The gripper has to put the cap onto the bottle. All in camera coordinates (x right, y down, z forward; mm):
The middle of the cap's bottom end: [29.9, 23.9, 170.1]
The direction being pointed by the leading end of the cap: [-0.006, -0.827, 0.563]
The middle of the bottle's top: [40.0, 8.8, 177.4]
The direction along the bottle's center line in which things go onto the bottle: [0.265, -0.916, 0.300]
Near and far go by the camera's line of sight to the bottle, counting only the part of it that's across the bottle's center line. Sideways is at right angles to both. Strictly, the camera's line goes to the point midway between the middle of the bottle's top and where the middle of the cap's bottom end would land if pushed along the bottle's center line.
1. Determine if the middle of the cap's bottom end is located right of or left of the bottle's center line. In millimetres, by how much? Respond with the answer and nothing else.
5.0 mm left
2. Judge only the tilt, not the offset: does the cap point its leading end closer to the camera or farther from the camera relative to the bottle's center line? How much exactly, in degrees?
15° farther
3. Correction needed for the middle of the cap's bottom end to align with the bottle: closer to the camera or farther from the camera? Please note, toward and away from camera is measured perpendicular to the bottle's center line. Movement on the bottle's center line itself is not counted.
farther
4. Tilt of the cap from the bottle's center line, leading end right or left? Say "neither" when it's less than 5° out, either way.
left
